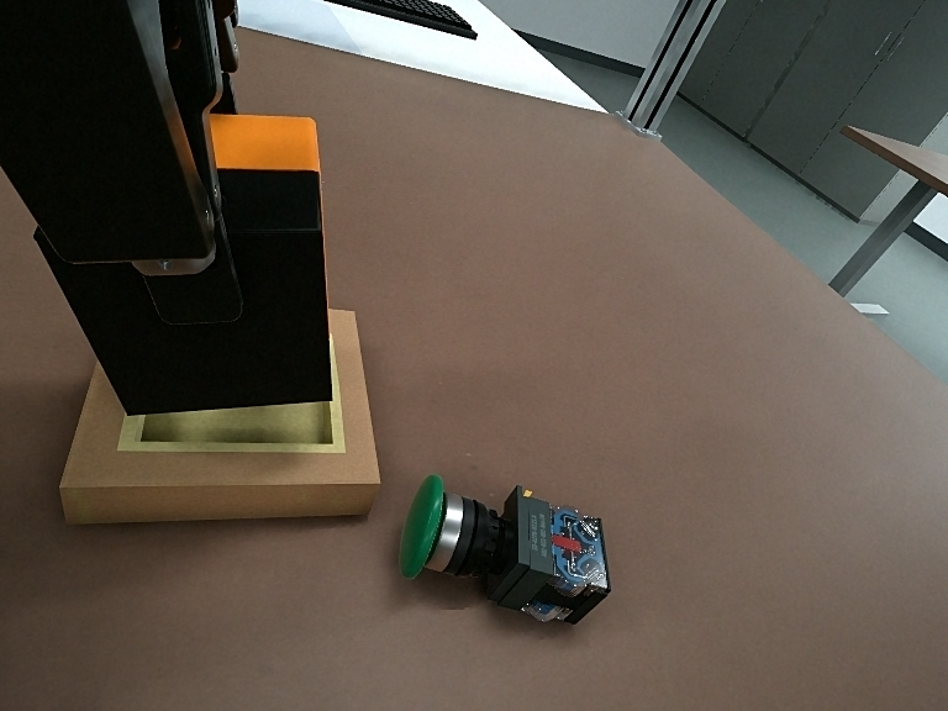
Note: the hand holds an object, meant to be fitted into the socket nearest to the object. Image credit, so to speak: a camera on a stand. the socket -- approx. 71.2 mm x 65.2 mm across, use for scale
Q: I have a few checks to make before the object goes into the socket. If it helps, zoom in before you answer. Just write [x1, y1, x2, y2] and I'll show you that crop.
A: [10, 120, 450, 560]
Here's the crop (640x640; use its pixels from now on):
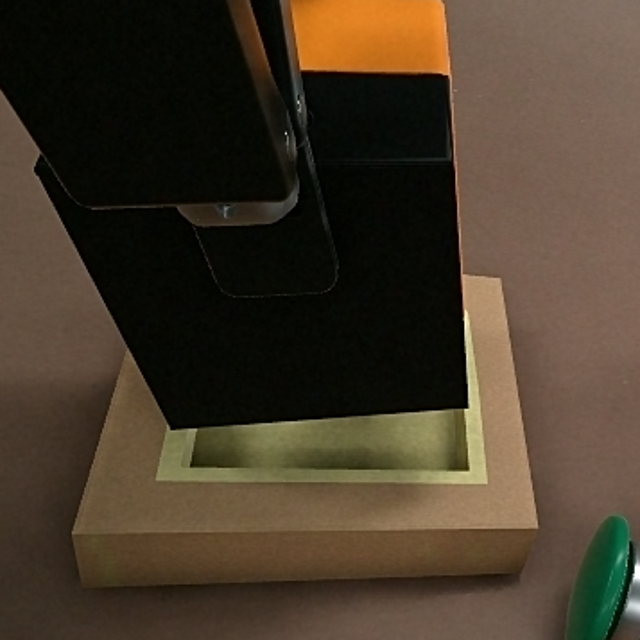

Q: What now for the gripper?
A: Swing the object's tail end 12° right and 6° away from the camera, pivoting on its lower end. Shift the object 0.0029 m right and 0.0020 m away from the camera. Then guide it straight in.
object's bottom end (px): [332, 325]
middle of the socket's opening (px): [338, 380]
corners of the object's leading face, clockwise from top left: [209, 248], [459, 241], [469, 410], [171, 432]
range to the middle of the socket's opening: 26.4 cm
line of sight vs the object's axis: 43°
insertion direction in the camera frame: [-0.32, 0.72, 0.61]
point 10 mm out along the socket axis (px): [340, 355]
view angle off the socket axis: 44°
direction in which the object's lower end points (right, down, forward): [-0.15, 0.65, 0.75]
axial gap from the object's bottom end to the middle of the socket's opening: 0.0232 m
